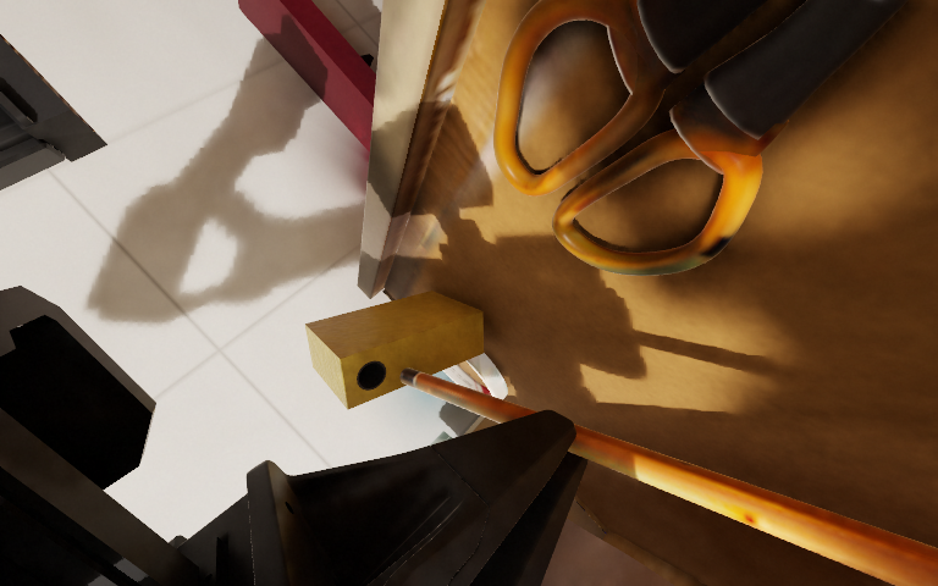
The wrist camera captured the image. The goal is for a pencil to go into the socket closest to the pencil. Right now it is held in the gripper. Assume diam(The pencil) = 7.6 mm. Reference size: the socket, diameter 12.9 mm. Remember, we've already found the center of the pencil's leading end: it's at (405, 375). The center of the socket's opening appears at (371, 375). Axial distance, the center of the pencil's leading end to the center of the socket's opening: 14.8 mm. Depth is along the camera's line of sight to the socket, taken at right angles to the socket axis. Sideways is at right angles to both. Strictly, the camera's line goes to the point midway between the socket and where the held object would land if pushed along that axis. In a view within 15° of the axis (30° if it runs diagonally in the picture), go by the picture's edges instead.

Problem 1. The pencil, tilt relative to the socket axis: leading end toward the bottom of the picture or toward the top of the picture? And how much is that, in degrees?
Down, 9.6 degrees
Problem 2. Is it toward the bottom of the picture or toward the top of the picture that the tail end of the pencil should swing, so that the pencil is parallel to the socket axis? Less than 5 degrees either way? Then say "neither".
Down
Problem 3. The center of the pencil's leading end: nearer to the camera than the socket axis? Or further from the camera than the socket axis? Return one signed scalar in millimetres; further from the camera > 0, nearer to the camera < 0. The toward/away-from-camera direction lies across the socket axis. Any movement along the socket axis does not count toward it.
3.3
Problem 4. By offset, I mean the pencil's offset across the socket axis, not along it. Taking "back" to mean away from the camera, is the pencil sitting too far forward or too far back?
too far back
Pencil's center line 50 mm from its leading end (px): (479, 402)
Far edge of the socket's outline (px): (380, 382)
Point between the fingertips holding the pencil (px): (565, 428)
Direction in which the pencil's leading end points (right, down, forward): [-0.66, -0.04, 0.75]
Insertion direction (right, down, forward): [-0.62, -0.23, 0.75]
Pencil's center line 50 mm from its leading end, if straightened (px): (473, 430)
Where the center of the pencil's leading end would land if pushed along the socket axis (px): (390, 363)
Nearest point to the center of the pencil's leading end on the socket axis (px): (386, 388)
